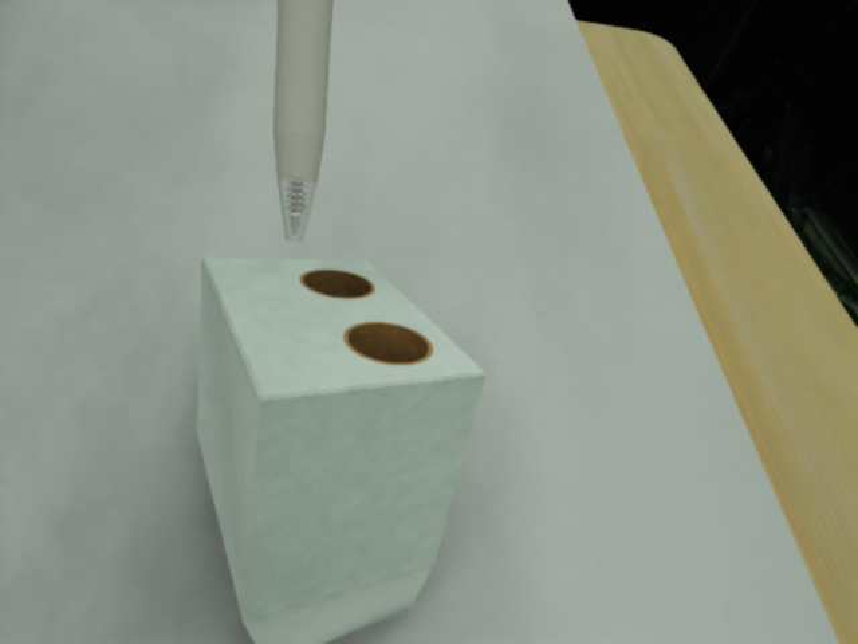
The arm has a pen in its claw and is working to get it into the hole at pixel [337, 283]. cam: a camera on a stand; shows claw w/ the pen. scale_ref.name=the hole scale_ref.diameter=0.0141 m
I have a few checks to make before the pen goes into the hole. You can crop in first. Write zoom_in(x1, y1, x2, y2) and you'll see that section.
zoom_in(150, 90, 450, 390)
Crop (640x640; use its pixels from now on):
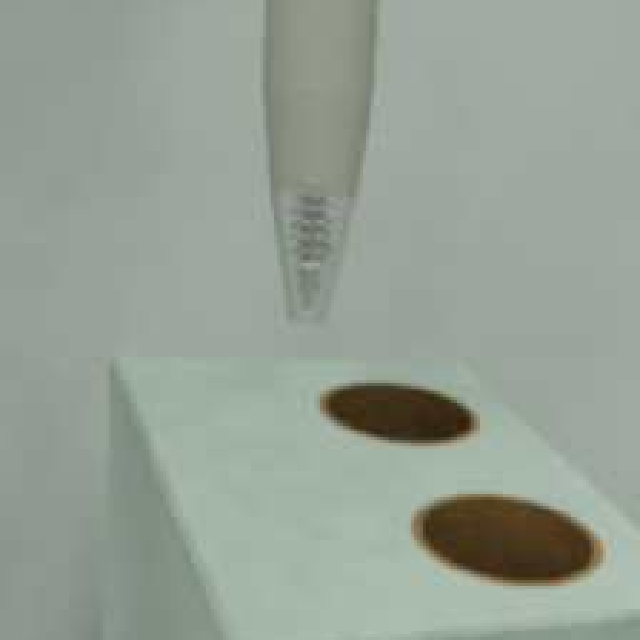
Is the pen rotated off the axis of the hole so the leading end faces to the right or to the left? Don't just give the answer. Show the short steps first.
Leading end at (307, 322)
20 mm back along its center line: (317, 105)
If it were straight, that would be at (328, 109)
The difference has a component of 13.3 px to the left
At about 11.43 px/mm, that's 13.3 / 11.43 = 1.2 mm
Its tail end leans asin(1.2 / 20) = 3° that way, so its leading end points to the right
Answer: Right
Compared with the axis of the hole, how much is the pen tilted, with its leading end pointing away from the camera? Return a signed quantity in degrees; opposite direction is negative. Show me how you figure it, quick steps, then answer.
If it were straight, the pen would be seen about 72° from end-on
It's seen about 82° from end-on
Its tail end leans 82 - 72 = 10° further from the camera, so its leading end points nearer to the camera
Answer: -10
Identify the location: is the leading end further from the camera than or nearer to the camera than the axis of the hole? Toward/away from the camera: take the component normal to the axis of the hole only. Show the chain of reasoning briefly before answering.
Leading end at (307, 322), hole at (400, 411)
Gap along the axis ≈ 6.8 mm
Pushed straight in, it lands at (301, 388)
Its miss has a component of 10.8 px further from the camera
Scale that way ≈ 3.7 px/mm
Offset = 10.8 / 3.7 = 2.9 mm
Answer: Further
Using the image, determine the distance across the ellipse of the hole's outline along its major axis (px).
146
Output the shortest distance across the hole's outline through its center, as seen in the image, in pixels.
53
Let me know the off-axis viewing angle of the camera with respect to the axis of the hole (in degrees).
68
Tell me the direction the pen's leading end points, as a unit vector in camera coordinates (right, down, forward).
[-0.11, 0.96, 0.27]
